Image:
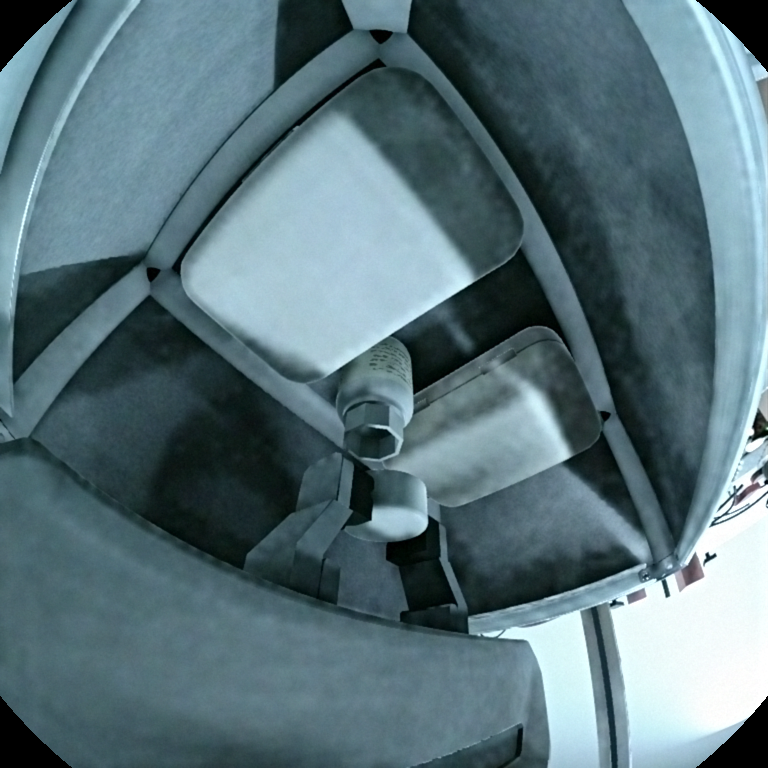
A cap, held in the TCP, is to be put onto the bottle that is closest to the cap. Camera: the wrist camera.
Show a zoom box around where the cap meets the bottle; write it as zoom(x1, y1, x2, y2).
zoom(310, 380, 500, 570)
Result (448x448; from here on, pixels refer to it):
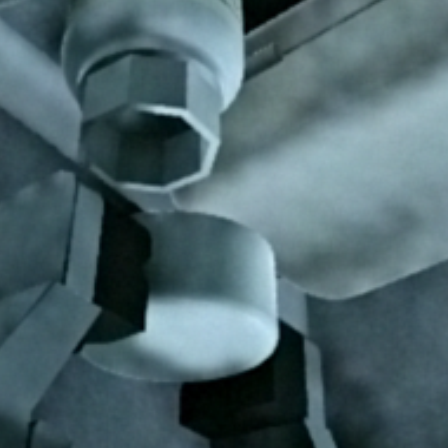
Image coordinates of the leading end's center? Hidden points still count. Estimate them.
(175, 262)
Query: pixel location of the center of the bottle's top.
(146, 150)
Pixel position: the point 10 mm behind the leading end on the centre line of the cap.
(173, 321)
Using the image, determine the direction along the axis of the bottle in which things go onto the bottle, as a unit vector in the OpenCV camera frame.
[0.02, -0.67, 0.75]
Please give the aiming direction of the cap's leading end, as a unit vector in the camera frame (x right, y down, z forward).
[0.02, -0.67, 0.74]
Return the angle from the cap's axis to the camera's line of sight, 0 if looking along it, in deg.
60
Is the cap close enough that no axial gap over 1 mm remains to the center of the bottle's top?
no
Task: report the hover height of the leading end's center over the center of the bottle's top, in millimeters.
20.1
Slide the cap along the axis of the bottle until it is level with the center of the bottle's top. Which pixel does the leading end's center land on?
(178, 158)
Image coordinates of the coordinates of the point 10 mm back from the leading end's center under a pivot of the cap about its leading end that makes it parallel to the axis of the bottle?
(173, 321)
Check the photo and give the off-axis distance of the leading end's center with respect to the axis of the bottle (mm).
5.5
